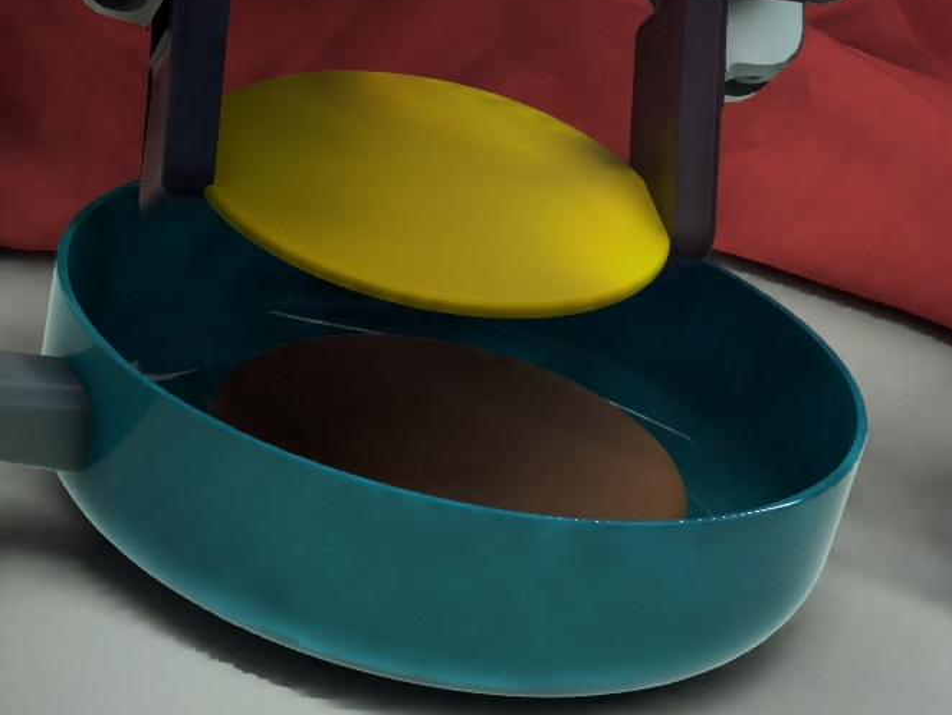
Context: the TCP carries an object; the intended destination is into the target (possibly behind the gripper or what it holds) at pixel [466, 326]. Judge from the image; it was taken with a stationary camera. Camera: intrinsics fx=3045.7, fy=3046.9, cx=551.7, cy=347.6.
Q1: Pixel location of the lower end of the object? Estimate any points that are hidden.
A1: [430, 195]

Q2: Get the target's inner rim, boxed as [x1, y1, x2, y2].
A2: [68, 163, 856, 526]

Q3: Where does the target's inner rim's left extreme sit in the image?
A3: [70, 233]

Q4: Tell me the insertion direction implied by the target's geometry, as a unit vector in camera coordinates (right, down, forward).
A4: [-0.23, 0.89, 0.39]

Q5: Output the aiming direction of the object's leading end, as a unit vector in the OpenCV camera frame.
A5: [-0.23, 0.85, 0.47]

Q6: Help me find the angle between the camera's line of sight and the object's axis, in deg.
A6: 64

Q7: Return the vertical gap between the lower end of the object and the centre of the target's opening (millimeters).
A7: 17.2

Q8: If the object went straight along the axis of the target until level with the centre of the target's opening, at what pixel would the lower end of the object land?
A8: [403, 310]

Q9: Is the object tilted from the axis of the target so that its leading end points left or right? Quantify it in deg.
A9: 1° left

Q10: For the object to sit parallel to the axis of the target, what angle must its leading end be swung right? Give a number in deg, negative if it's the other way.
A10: +1

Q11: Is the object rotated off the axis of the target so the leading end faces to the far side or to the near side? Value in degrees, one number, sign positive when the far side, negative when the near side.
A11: +5

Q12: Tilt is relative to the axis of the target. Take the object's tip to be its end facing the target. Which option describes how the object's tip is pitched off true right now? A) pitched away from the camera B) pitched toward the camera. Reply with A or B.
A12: A
